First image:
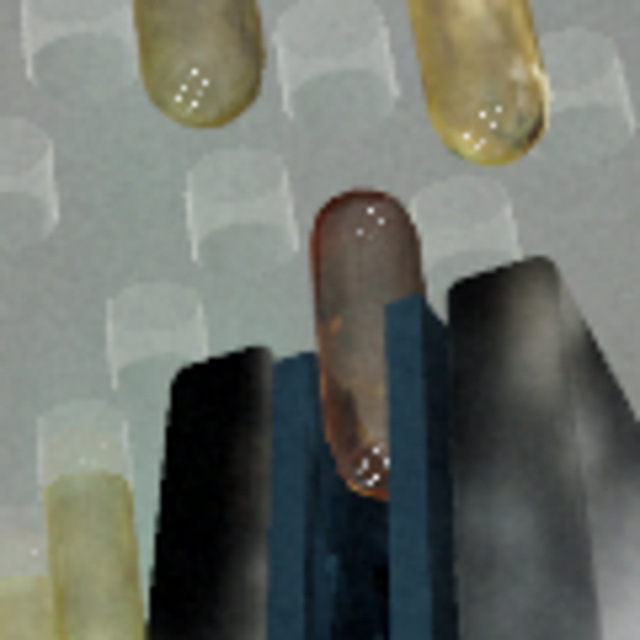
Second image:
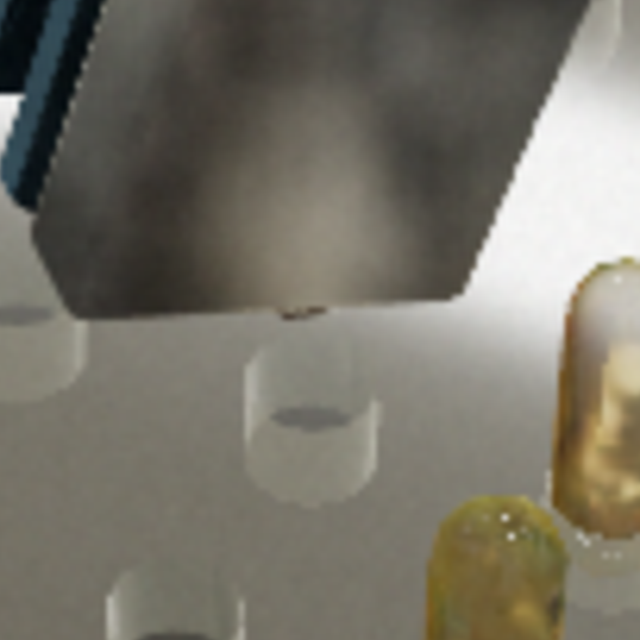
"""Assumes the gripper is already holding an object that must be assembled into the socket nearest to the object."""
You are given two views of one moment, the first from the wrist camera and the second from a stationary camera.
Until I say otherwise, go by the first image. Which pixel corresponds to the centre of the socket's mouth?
(341, 102)
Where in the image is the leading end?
(359, 201)
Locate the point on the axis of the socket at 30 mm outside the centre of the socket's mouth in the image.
(422, 583)
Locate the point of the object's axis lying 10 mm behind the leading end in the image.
(374, 341)
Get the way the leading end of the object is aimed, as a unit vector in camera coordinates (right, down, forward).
[-0.04, -0.71, 0.70]
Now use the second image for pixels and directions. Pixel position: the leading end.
(282, 300)
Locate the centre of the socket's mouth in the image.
(312, 380)
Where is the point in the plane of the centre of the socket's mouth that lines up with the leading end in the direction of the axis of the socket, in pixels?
(280, 382)
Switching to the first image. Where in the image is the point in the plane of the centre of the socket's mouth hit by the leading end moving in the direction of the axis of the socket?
(345, 117)
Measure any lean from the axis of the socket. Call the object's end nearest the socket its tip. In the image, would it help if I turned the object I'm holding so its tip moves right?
No
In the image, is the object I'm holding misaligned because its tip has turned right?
Yes
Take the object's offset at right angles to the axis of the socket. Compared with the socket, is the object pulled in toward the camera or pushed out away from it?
Pushed out
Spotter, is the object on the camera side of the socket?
No
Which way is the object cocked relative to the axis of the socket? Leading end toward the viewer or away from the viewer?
Away
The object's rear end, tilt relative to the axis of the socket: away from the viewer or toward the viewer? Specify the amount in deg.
8° toward
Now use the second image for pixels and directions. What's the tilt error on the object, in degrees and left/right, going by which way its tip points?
8° left
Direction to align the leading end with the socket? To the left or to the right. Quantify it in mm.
1.5 mm right
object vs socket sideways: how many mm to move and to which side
1.5 mm, right
